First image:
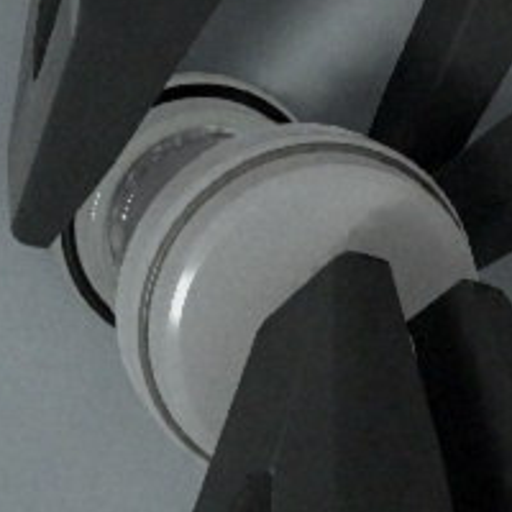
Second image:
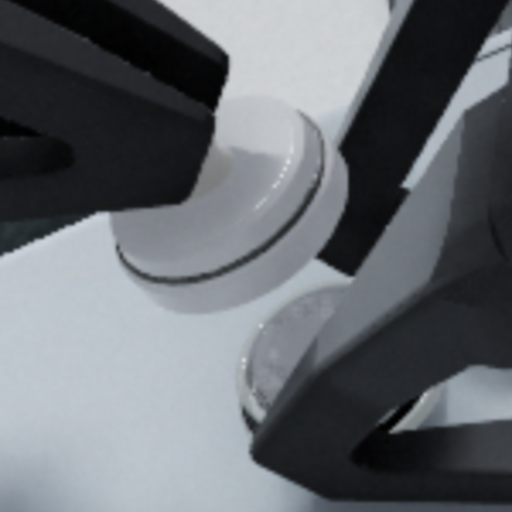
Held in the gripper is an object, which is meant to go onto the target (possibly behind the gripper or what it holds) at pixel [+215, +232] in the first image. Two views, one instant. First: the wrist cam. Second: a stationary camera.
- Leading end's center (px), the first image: (289, 296)
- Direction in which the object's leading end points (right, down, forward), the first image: [-0.36, -0.22, 0.91]
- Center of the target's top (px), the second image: (317, 347)
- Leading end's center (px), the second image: (237, 222)
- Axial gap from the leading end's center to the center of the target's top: 26 mm
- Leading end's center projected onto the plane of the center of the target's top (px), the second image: (324, 335)
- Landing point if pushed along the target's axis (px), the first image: (201, 220)

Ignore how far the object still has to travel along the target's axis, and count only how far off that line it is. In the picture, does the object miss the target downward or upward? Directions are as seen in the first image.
It misses upward in the picture.

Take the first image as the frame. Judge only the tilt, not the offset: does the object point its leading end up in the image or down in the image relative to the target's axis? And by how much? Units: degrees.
Down, 1.1°

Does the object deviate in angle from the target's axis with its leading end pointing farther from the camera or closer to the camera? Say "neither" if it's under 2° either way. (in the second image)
neither
